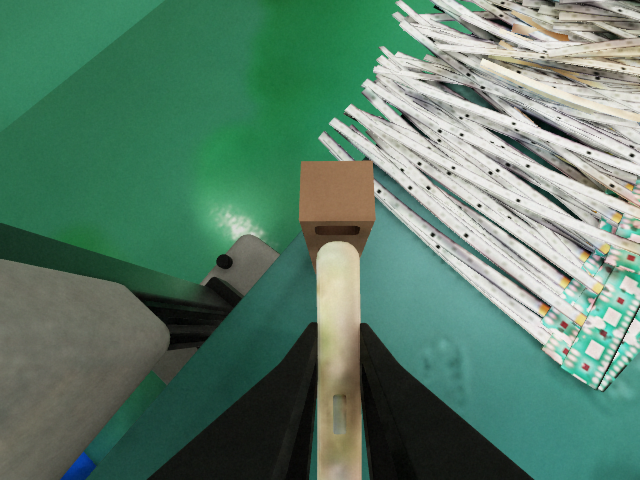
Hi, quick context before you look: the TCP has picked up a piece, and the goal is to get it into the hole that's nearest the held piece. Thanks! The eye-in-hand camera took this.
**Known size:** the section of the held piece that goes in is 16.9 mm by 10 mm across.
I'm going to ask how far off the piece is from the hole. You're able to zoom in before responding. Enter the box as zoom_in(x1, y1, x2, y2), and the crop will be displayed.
zoom_in(210, 200, 440, 430)
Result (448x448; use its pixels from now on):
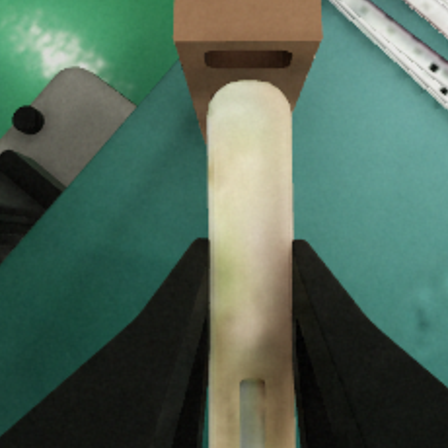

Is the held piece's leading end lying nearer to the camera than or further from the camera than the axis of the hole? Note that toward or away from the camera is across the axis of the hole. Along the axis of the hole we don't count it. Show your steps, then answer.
Leading end at [248, 81], hole at [247, 59]
Gap along the axis ≈ 6.4 mm
Pushed straight in, it lands at [248, 51]
Its miss has a component of 8.2 px nearer to the camera
Scale that way ≈ 1.58 px/mm
Offset = 8.2 / 1.58 = 5.2 mm
Answer: Nearer

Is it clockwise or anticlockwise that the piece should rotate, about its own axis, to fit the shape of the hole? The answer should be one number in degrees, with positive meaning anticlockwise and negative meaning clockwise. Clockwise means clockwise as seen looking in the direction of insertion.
2

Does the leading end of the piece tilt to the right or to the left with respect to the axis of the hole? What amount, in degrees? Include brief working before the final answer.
Leading end at [248, 81]
50 mm back along its center line: [250, 330]
If it were straight, that would be at [250, 350]
The difference has a component of 0.1 px to the left
At about 5.3 px/mm, that's 0.1 / 5.3 = 0.0 mm
Its back end leans asin(0.0 / 50) = 0° that way
Answer: 0°

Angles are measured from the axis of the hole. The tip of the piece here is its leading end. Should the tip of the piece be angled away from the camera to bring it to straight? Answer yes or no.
yes
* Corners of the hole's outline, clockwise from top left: [202, 50], [294, 50], [289, 68], [205, 68]
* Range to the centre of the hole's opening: 12.0 cm
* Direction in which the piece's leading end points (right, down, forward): [0.00, -1.00, 0.05]
